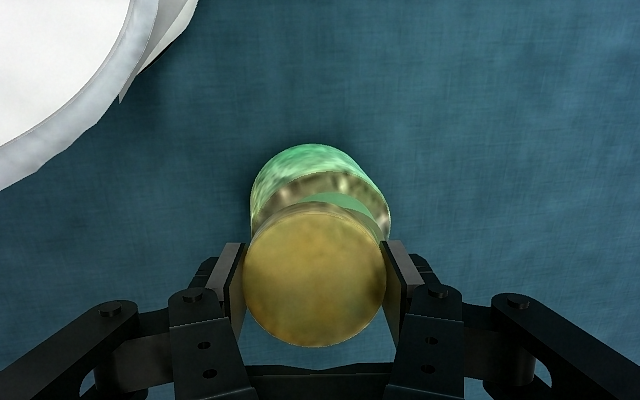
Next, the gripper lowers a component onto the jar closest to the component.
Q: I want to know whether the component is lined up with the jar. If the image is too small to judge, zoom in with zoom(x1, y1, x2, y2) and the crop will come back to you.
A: zoom(200, 120, 470, 390)
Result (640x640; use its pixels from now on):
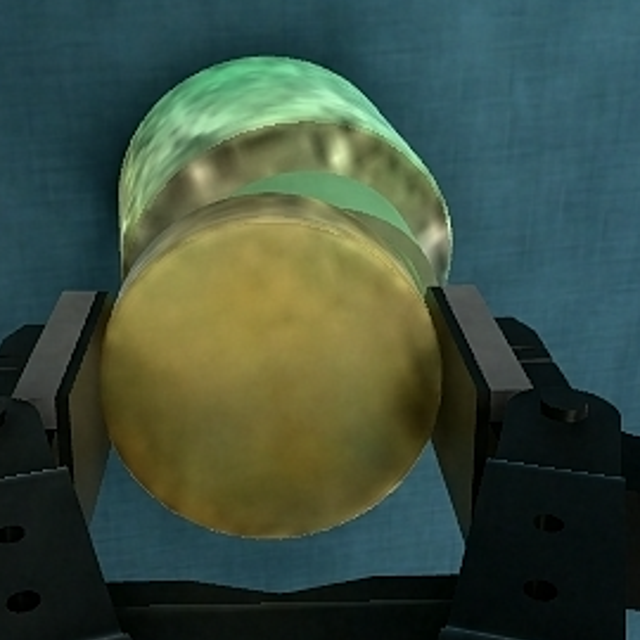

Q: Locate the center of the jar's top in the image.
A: (312, 326)

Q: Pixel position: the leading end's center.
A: (269, 345)

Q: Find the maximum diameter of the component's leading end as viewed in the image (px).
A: 317

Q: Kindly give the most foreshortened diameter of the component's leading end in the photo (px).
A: 295

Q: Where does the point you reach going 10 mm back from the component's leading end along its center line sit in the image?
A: (270, 372)

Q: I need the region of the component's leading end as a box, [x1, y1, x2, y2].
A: [110, 192, 426, 489]

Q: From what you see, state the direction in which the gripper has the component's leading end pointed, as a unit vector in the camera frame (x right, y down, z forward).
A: [-0.02, -0.24, 0.97]

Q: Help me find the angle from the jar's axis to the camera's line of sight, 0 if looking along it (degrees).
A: 35

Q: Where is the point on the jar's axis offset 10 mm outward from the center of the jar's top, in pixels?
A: (326, 362)

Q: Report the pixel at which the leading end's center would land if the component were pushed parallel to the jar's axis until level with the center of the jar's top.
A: (259, 313)

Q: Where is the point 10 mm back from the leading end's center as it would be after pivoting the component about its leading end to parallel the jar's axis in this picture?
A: (281, 385)

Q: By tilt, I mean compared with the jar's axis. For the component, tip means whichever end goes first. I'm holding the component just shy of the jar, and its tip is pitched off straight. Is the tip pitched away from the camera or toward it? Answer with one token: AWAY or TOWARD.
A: AWAY

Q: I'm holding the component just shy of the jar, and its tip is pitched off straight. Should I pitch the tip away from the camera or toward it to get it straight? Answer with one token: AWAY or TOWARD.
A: TOWARD

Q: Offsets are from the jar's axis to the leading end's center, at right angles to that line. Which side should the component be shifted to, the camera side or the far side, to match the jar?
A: The far side, 5.6 mm.

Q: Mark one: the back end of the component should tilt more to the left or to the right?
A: right

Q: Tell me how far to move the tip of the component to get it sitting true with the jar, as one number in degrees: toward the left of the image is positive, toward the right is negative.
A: 5°
